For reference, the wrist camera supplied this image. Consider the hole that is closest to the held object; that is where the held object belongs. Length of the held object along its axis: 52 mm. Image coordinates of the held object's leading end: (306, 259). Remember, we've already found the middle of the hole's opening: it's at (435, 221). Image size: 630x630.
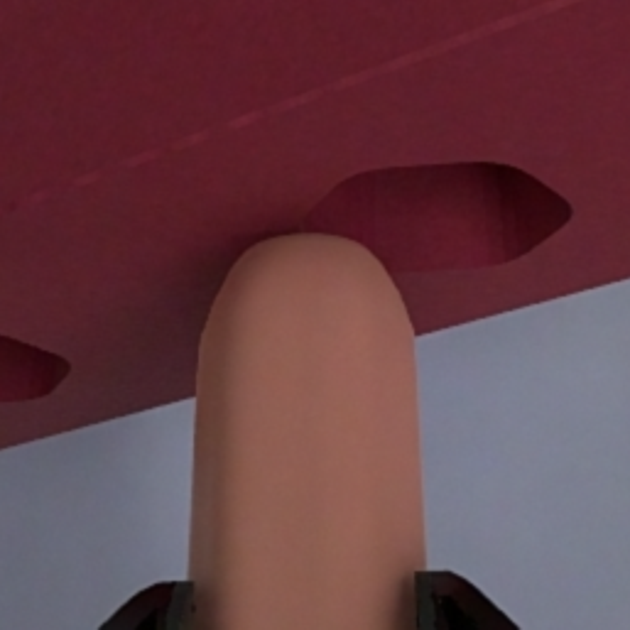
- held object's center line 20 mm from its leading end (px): (306, 468)
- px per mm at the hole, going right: 10.2
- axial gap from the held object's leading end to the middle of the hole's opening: 1.2 mm
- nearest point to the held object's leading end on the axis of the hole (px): (436, 233)
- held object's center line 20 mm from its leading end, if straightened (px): (305, 470)
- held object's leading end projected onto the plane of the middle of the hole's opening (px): (306, 247)
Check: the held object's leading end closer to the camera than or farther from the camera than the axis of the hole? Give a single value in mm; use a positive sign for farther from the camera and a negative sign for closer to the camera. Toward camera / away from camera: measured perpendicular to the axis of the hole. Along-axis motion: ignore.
5.4
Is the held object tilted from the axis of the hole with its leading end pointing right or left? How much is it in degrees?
0.4° left
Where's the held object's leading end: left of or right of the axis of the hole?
left
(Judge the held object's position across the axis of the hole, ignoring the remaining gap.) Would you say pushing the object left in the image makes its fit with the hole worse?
Yes
